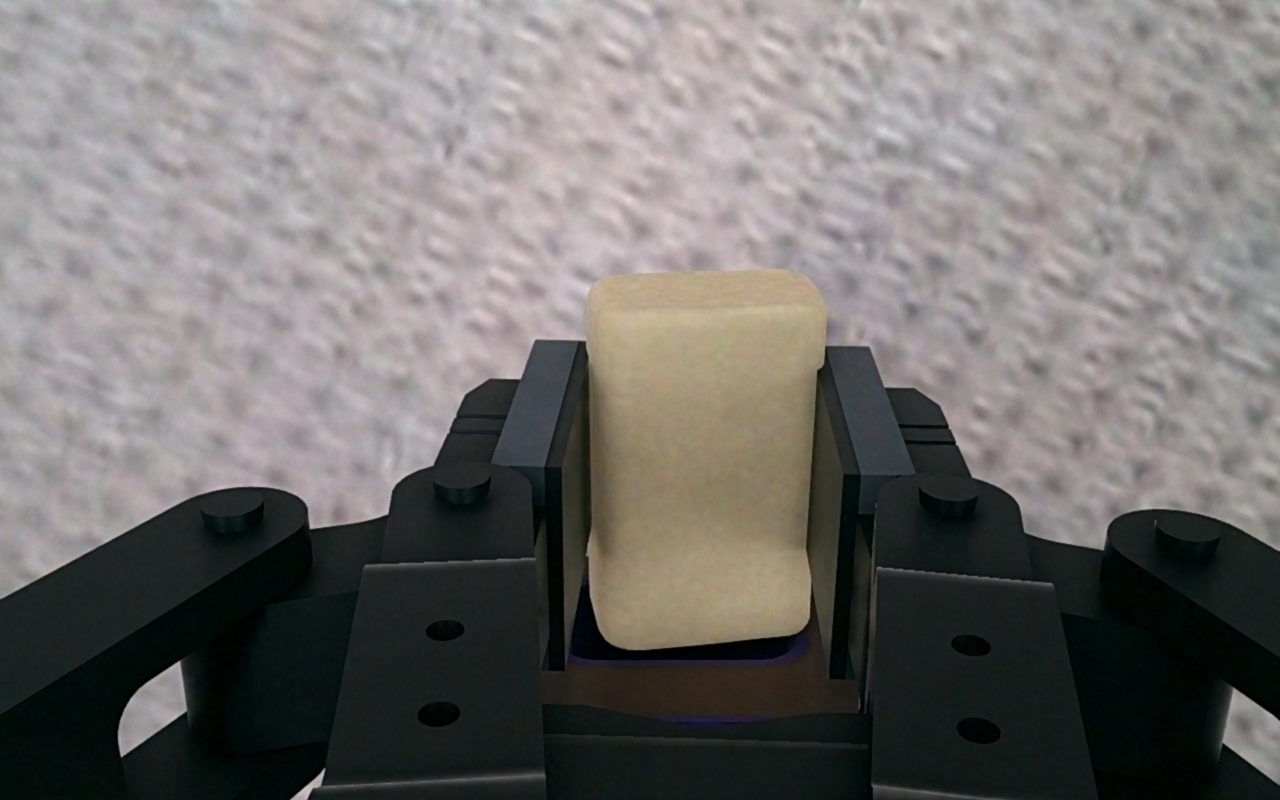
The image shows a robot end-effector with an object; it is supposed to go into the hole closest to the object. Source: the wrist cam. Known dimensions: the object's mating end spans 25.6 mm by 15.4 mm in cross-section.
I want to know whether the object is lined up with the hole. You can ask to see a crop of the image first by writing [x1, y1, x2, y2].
[430, 140, 1060, 770]
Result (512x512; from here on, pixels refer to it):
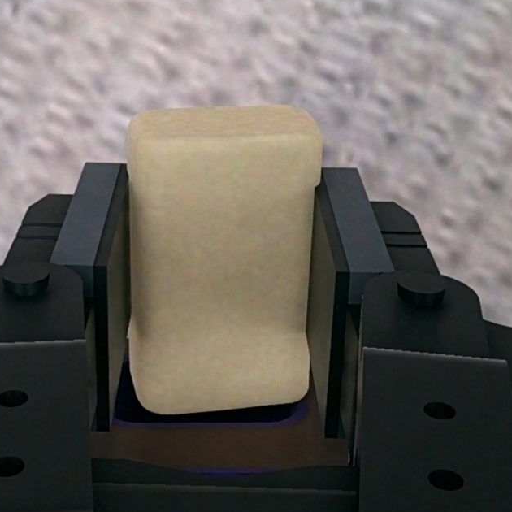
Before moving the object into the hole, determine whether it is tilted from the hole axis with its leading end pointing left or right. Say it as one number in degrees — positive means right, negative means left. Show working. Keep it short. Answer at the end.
Leading end at [217, 385]
30 mm back along its center line: [222, 200]
If it were straight, that would be at [217, 199]
The difference has a component of 4.8 px right
At about 7.23 px/mm, that's 4.8 / 7.23 = 0.7 mm
Its rear end leans asin(0.7 / 30) = 1° that way, so its leading end points left
Final answer: -1
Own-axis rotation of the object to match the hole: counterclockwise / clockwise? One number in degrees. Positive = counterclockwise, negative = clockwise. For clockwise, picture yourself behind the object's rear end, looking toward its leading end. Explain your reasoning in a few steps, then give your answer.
Across its leading end, its midline runs from [133, 392] to [299, 378]
Matched to the hole, that would run from [133, 383] to [302, 387]
So it's rolled about 11° counterclockwise
Final answer: -11
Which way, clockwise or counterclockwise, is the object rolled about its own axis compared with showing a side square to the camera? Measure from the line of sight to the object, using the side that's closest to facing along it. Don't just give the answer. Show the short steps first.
Across its leading end, its midline runs from [133, 392] to [299, 378]
Square to the camera, that would run from [133, 382] to [302, 388]
So it's rolled about 12° counterclockwise
Final answer: counterclockwise
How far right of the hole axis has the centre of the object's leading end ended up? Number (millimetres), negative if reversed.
2.3
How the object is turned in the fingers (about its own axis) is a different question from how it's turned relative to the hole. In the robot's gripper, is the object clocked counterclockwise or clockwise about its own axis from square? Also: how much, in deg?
counterclockwise, 11°
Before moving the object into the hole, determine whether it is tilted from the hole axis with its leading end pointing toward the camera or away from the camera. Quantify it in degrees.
away, 1°
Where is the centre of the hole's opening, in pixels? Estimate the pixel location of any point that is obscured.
[202, 389]
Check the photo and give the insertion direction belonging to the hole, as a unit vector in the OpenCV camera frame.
[0.02, 0.92, 0.39]
